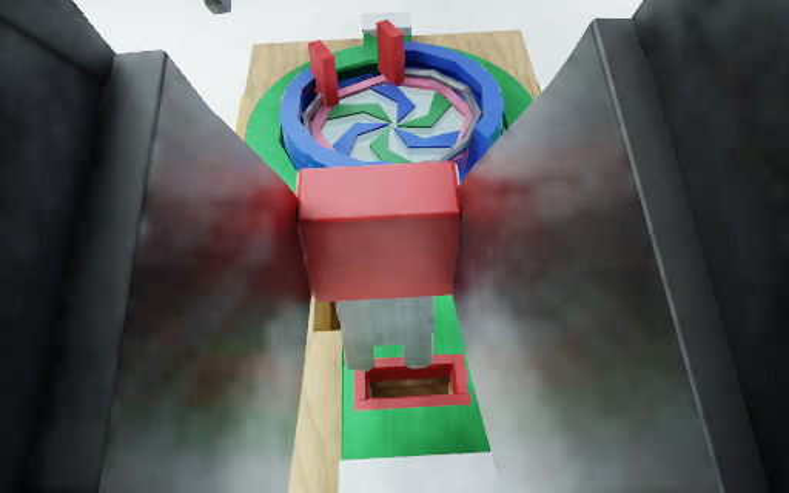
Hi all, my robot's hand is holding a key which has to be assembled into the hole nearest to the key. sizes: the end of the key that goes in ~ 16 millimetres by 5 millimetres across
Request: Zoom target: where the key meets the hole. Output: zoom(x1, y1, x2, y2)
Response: zoom(200, 100, 580, 480)
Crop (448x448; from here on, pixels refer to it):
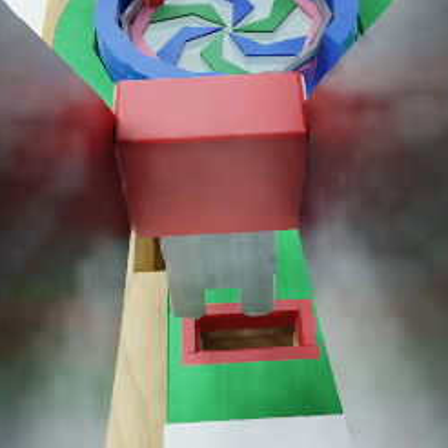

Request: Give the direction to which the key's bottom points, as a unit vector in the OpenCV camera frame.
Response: [0.02, 0.58, 0.81]

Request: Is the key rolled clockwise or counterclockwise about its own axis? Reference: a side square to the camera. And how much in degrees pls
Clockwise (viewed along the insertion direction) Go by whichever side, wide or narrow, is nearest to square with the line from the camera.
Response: clockwise, 1°

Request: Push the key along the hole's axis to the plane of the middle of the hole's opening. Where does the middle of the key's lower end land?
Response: (225, 339)

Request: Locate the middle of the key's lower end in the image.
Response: (223, 311)

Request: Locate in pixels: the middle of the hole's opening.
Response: (248, 331)

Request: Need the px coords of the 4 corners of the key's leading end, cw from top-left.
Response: (179, 304), (266, 299), (268, 318), (179, 323)

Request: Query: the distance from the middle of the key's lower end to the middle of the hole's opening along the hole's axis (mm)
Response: 9 mm

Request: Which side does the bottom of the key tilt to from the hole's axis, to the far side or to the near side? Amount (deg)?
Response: far side, 7°

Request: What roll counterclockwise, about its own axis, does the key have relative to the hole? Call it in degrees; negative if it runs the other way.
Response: 0

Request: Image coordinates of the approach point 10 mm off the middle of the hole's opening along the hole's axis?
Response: (247, 298)

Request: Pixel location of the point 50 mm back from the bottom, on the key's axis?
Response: (210, 115)

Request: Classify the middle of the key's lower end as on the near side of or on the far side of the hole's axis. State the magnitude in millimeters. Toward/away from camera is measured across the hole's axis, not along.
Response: near side, 1 mm

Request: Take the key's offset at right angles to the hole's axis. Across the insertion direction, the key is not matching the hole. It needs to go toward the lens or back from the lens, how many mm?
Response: Back from the lens, 1 mm.

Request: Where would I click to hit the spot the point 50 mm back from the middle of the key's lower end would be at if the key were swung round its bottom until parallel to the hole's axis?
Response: (207, 79)

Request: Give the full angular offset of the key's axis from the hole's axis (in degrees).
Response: 7°
